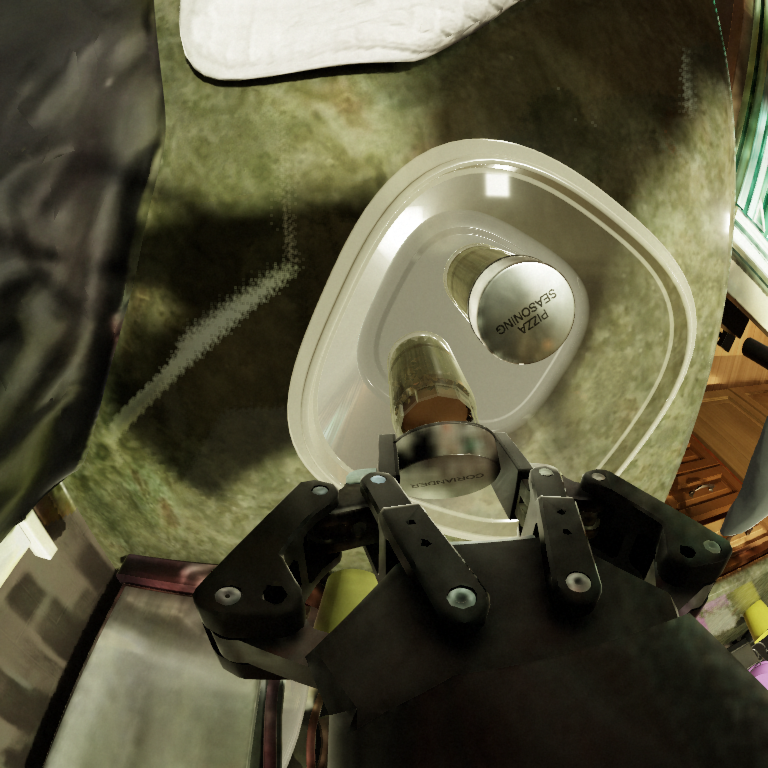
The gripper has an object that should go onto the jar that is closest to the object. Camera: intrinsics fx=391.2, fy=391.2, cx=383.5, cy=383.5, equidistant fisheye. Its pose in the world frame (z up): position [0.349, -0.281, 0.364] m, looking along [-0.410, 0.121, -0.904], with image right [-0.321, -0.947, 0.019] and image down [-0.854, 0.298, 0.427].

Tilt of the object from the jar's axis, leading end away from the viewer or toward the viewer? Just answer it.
toward
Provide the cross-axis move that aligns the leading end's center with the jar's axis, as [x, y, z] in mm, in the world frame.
[0.1, 0.0, 0.0]
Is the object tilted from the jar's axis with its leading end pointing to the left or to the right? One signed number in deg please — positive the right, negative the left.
+7
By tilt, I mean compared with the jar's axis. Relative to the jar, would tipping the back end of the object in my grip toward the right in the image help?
Yes
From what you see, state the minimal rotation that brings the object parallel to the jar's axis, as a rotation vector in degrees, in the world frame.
[9, 25, 0]
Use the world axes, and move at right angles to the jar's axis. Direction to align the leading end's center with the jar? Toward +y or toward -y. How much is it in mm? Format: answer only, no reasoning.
0 mm
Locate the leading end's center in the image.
[443, 448]
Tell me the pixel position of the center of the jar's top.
[438, 431]
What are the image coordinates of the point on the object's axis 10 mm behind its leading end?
[445, 470]
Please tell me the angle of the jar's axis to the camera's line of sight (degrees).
33
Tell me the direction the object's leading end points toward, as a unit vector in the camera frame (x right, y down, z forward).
[-0.01, -0.79, 0.62]
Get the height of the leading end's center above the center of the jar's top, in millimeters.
13
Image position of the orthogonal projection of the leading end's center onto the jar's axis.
[443, 448]
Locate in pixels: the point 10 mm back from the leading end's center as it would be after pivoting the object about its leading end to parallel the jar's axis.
[447, 462]
